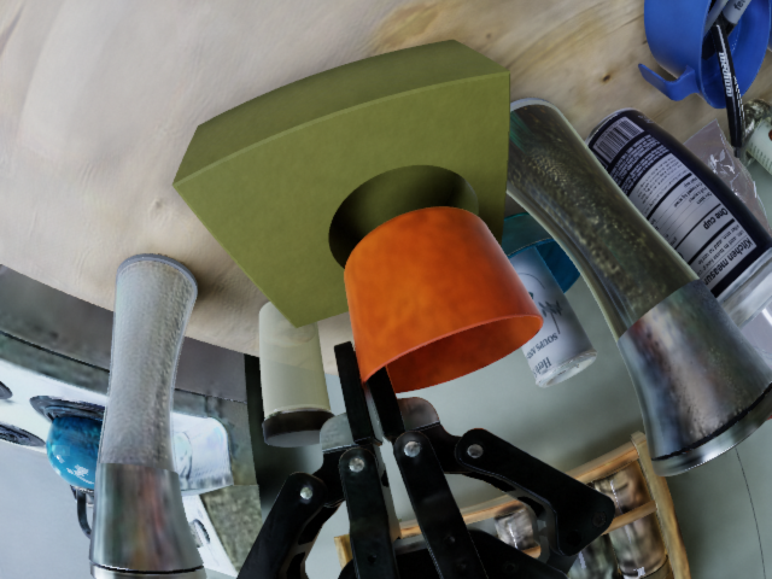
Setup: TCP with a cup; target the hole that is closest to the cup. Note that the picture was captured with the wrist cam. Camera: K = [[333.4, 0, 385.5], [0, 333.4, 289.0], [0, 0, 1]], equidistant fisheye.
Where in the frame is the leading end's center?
[415, 254]
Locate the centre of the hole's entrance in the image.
[406, 231]
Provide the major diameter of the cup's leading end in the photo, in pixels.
140 px
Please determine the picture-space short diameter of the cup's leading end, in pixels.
77 px
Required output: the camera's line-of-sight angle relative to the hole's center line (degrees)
47 deg
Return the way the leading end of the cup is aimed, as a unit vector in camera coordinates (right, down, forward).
[-0.27, -0.84, 0.47]
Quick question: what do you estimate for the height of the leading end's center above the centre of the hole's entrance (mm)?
11.5 mm
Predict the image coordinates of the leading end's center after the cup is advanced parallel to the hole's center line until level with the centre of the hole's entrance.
[408, 236]
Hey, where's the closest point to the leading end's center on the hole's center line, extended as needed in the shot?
[414, 249]
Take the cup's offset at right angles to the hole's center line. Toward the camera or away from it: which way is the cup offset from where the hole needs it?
Away
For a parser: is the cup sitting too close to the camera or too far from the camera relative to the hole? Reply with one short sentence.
It is too far from the camera.
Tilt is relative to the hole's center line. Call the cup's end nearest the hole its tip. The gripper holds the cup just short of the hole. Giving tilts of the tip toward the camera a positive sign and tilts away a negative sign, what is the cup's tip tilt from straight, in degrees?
+6°
